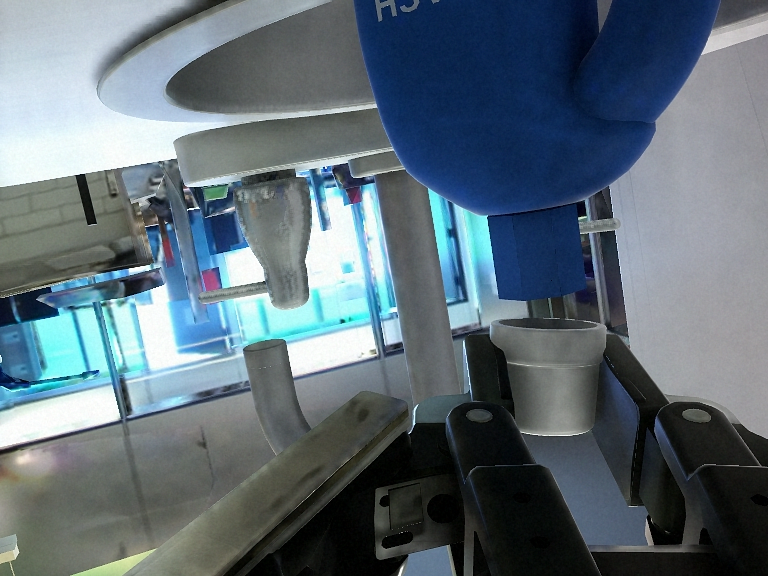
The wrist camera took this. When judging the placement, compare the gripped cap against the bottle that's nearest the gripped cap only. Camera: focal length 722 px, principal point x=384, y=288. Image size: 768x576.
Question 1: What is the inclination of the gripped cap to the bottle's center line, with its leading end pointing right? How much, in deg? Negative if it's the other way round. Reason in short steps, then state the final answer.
Leading end at x=547, y=323
20 mm back along its center line: x=545, y=411
If it were straight, that would be at x=559, y=408
The difference has a component of 14.7 px left
At about 4.51 px/mm, that's 14.7 / 4.51 = 3.3 mm
Its back end leans asin(3.3 / 20) = 9° that way, so its leading end points right
Answer: 9
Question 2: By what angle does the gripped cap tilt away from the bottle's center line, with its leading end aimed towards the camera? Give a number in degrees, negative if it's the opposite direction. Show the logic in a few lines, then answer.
Leading end at x=547, y=323
20 mm back along its center line: x=545, y=411
If it were straight, that would be at x=559, y=408
The difference has a component of 3.5 px closer to the camera
At about 1.52 px/mm, that's 3.5 / 1.52 = 2.3 mm
Its back end leans asin(2.3 / 20) = 7° that way, so its leading end points farther from the camera
Answer: -7
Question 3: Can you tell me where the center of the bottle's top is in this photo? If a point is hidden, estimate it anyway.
x=542, y=290
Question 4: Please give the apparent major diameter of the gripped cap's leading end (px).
117 px
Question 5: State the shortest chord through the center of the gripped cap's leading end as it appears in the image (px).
13 px
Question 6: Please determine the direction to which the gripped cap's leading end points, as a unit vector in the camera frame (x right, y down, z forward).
[0.01, -1.00, -0.06]
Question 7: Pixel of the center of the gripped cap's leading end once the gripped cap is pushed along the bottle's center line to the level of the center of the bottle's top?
x=542, y=290
